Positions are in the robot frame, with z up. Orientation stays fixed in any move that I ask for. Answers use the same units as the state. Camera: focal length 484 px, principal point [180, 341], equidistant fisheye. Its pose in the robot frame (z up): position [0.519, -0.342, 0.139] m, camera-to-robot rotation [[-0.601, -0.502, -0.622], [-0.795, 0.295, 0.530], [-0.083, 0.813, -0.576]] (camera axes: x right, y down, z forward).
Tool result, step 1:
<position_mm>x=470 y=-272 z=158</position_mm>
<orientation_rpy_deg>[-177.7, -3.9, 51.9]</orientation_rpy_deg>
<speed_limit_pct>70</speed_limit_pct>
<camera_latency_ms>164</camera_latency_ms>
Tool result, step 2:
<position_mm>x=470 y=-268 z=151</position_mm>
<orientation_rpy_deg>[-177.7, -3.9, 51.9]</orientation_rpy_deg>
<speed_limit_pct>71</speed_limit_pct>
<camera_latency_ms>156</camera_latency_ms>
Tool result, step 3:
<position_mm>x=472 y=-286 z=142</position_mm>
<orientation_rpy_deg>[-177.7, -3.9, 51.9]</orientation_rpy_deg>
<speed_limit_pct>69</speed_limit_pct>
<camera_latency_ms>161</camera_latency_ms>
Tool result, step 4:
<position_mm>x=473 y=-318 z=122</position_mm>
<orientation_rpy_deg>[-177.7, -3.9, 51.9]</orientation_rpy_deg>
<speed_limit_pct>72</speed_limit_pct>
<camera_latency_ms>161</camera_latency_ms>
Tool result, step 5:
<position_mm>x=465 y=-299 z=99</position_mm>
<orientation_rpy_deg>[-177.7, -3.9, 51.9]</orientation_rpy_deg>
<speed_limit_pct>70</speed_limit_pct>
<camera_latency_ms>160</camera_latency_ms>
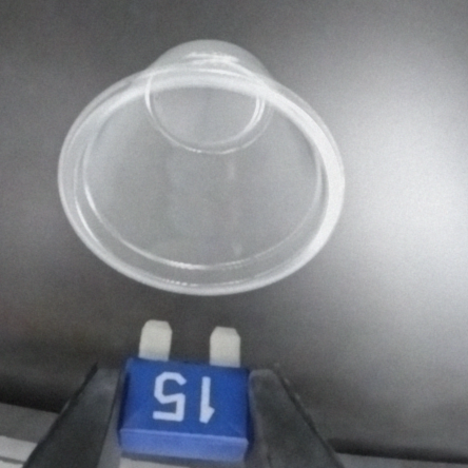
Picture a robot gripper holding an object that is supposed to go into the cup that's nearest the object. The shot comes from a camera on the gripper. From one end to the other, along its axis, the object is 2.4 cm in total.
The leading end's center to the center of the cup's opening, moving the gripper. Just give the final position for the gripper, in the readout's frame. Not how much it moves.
x=483 y=-313 z=94

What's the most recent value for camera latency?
160 ms
